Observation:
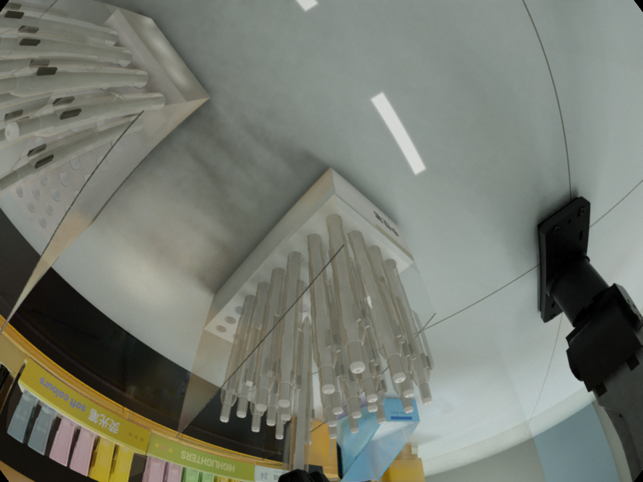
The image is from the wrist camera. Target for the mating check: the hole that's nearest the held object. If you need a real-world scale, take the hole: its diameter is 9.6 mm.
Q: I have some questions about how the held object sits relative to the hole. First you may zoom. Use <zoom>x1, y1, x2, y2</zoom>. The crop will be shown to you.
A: <zoom>260, 270, 360, 370</zoom>
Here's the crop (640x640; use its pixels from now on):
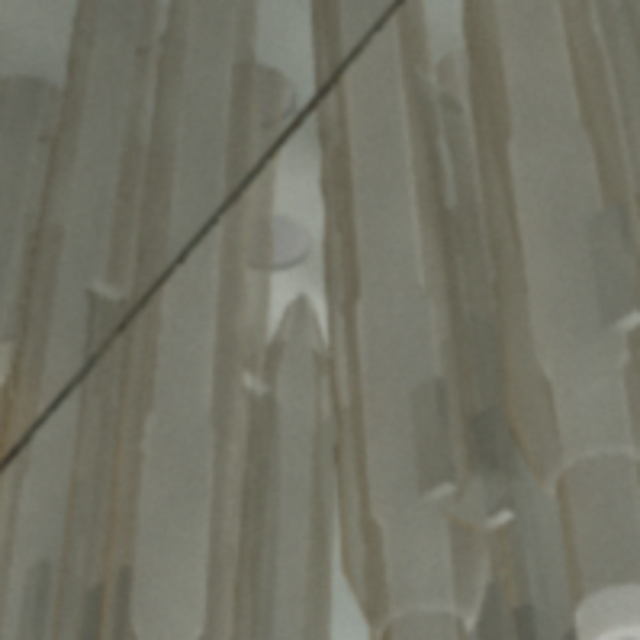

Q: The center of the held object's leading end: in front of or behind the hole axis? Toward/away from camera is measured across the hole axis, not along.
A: In front

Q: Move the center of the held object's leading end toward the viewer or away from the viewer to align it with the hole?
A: Away

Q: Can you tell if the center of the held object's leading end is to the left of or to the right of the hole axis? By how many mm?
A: 4.0 mm right

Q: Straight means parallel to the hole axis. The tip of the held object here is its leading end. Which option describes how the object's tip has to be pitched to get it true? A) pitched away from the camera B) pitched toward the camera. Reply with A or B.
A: B

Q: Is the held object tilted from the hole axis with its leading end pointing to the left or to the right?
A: Right

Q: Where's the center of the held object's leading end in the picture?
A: (302, 293)

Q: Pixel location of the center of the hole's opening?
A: (268, 243)

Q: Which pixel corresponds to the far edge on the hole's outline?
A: (268, 269)

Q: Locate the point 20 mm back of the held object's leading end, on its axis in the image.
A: (293, 425)

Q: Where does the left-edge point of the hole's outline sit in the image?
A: (227, 242)

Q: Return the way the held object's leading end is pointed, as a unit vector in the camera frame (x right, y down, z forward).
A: [0.01, -0.47, 0.88]

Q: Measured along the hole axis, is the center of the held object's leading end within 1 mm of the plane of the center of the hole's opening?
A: No

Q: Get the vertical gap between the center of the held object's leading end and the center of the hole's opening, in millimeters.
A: 11.0

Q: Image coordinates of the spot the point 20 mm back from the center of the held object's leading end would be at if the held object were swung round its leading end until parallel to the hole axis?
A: (300, 440)

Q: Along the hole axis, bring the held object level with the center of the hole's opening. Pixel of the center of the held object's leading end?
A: (303, 220)
